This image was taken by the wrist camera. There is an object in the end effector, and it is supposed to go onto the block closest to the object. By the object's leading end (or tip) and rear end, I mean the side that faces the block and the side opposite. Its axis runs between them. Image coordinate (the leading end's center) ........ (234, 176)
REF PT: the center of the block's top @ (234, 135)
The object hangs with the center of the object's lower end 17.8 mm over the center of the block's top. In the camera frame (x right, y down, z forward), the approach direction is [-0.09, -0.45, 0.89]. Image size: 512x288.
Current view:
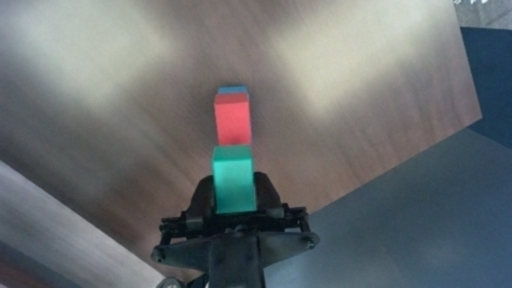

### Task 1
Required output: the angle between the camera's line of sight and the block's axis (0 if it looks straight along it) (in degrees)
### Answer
25
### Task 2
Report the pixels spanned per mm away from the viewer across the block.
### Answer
1.0
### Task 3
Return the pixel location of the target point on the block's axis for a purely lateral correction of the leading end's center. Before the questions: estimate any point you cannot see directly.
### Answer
(234, 144)
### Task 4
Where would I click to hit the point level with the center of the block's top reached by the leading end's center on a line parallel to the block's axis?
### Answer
(234, 165)
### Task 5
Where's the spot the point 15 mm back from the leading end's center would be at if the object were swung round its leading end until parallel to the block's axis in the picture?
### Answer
(235, 186)
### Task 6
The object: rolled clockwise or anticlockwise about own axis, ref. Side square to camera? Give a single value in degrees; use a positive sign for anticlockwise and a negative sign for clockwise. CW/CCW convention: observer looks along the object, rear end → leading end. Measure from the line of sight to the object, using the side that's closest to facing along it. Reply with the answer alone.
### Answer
3
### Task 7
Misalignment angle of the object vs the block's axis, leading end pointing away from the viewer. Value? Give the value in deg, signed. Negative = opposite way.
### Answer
5
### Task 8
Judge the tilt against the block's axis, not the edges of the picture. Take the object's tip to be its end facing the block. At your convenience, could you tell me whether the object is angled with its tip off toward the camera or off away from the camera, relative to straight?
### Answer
Away
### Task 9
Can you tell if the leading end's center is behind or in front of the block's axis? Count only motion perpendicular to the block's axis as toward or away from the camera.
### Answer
Behind
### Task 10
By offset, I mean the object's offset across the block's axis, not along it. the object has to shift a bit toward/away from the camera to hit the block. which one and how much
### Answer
toward, 30.7 mm
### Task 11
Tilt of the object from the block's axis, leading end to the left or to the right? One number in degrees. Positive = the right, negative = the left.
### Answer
0
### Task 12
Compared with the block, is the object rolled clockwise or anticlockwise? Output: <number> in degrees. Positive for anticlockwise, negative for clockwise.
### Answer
0
